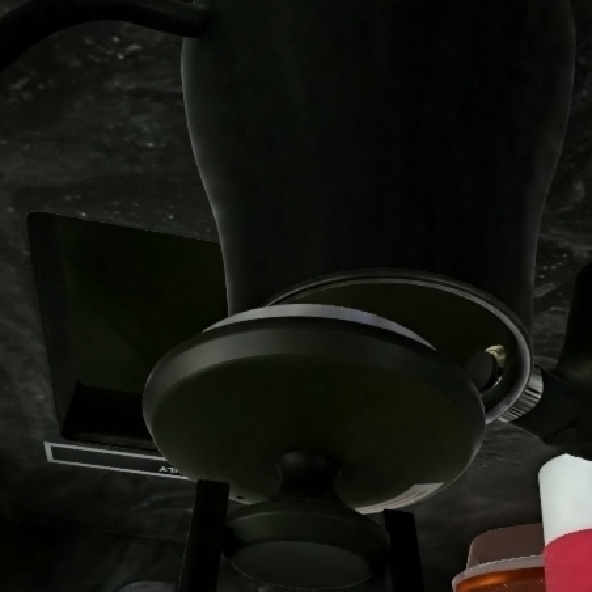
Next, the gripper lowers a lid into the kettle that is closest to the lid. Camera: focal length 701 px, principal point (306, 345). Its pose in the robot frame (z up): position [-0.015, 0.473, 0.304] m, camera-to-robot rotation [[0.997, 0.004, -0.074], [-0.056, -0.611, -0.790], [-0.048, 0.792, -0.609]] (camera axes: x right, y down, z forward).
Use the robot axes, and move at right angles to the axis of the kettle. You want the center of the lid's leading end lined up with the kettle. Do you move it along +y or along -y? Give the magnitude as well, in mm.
-y, 9.9 mm

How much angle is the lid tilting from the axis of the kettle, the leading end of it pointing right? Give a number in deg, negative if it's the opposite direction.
1

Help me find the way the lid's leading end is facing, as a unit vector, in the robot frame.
[0.03, 0.01, -1.00]

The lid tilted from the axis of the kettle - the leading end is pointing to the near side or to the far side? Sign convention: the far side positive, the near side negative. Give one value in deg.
-1

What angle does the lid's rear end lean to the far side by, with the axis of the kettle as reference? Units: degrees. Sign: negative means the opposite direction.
1

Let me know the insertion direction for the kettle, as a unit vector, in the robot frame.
[0.00, 0.00, -1.00]

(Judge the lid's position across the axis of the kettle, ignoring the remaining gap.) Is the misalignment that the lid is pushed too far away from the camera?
No

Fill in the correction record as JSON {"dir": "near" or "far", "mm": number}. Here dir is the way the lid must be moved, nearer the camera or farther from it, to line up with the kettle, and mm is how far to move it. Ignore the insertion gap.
{"dir": "far", "mm": 9.6}
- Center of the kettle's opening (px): (378, 378)
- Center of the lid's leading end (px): (315, 391)
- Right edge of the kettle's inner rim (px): (521, 381)
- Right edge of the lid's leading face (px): (453, 396)
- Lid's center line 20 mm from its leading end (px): (309, 462)
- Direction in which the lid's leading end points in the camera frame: [0.07, -0.80, 0.60]
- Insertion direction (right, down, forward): [0.05, -0.79, 0.61]
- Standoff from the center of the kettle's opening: 11.0 mm
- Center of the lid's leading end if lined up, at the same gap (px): (379, 412)
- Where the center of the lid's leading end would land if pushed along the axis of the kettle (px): (316, 356)
